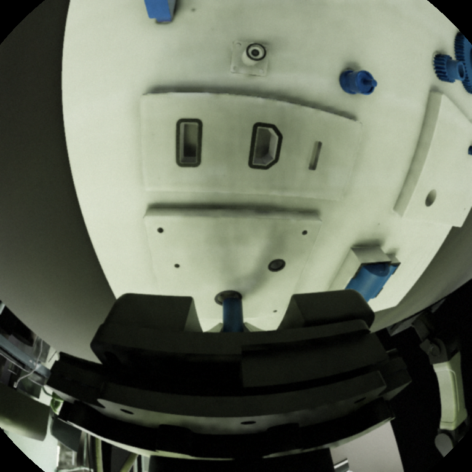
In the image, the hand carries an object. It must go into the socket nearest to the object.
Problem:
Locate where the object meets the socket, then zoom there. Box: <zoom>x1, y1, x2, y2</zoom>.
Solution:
<zoom>180, 260, 280, 360</zoom>
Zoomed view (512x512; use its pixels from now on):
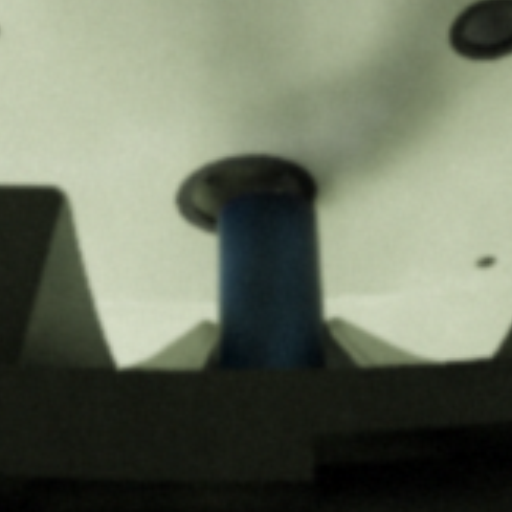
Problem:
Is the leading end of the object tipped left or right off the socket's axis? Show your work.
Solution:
Leading end at [268, 216]
20 mm back along its center line: [270, 323]
If it were straight, that would be at [281, 323]
The difference has a component of 10.0 px left
At about 6.75 px/mm, that's 10.0 / 6.75 = 1.5 mm
Its rear end leans asin(1.5 / 20) = 4° that way, so its leading end points right
So: right
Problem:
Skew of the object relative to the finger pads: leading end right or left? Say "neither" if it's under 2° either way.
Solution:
neither
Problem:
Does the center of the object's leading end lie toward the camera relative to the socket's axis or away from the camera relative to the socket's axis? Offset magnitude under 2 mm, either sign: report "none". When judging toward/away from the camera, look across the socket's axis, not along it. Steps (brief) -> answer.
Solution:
Leading end at [268, 216], socket at [246, 198]
Gap along the axis ≈ 1.4 mm
Pushed straight in, it lands at [267, 209]
Its miss has a component of 13.0 px away from the camera
Scale that way ≈ 3.58 px/mm
Offset = 13.0 / 3.58 = 3.6 mm
So: away
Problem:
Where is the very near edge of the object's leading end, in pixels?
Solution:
[265, 187]
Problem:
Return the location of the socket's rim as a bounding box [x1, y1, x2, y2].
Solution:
[192, 165, 299, 228]
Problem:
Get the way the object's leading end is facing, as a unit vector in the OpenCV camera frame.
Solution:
[-0.03, -0.60, 0.80]
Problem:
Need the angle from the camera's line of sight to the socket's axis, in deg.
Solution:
54°
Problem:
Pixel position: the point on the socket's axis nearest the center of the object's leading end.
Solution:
[247, 205]
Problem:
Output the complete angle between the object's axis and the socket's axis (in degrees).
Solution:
4°
